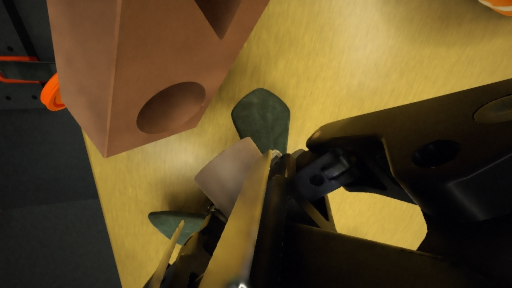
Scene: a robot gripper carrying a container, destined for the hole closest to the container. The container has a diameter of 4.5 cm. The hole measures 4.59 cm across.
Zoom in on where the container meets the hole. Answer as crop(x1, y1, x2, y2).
crop(80, 20, 270, 210)
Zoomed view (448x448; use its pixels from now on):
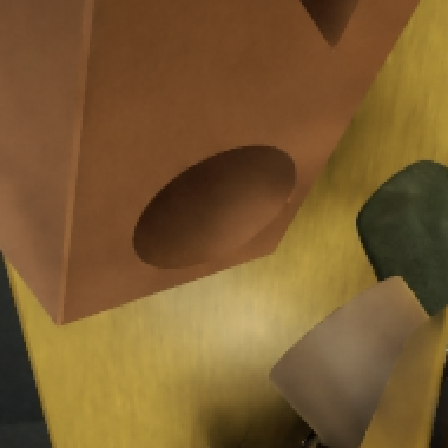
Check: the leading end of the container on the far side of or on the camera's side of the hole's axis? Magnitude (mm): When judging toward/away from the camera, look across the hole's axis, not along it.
far side, 9.1 mm
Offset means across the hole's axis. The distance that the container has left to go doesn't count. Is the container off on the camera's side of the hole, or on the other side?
the other side
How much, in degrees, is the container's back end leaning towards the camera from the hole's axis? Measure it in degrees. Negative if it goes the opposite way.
1
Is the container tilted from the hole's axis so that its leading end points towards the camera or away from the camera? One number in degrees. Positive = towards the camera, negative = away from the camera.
-1
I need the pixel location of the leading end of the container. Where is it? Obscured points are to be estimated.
(338, 327)
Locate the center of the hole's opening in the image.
(224, 211)
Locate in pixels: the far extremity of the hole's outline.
(248, 240)
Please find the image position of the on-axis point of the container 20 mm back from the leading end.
(383, 384)
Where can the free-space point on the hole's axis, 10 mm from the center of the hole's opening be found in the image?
(247, 239)
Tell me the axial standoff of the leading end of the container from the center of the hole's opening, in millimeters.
42.1 mm
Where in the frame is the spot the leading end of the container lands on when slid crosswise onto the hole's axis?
(323, 333)
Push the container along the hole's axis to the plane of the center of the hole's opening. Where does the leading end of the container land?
(246, 216)
